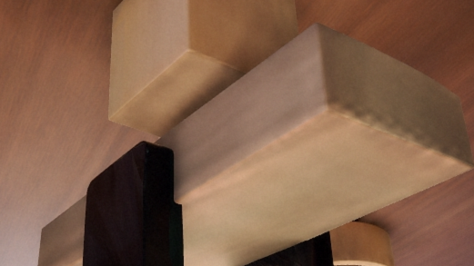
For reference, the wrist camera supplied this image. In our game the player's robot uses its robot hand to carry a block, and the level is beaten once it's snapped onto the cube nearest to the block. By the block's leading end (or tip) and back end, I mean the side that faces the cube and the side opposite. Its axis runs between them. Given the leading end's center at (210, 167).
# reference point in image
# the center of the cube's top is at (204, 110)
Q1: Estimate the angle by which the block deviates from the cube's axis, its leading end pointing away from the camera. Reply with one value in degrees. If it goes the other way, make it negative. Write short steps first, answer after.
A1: If it were straight, the block would be seen about 62° from end-on
It's seen about 63° from end-on
Its back end leans 63 - 62 = 1° away from the camera, so its leading end points toward the camera
=> -1

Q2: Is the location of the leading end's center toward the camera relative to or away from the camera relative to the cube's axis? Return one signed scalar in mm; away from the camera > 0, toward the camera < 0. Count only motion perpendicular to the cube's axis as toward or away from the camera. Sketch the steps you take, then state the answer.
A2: Leading end at (210, 167), cube at (204, 110)
Gap along the axis ≈ 11.4 mm
Pushed straight on, it lands at (208, 116)
Its miss has a component of 6.7 px away from the camera
Scale that way ≈ 2.65 px/mm
Offset = 6.7 / 2.65 = 2.5 mm
=> 2.5

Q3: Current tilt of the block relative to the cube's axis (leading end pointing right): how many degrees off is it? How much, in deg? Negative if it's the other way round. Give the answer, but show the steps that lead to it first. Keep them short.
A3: Leading end at (210, 167)
10 mm back along its center line: (211, 215)
If it were straight, that would be at (211, 215)
The difference has a component of 0.5 px left
At about 5.44 px/mm, that's 0.5 / 5.44 = 0.1 mm
Its back end leans asin(0.1 / 10) = 1° that way, so its leading end points right
=> 1

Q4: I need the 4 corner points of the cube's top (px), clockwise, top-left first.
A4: (104, 121), (188, 48), (311, 98), (217, 158)

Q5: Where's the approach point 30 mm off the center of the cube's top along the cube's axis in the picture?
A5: (209, 254)

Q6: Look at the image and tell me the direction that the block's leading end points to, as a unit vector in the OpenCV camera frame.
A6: [0.03, -0.86, 0.51]
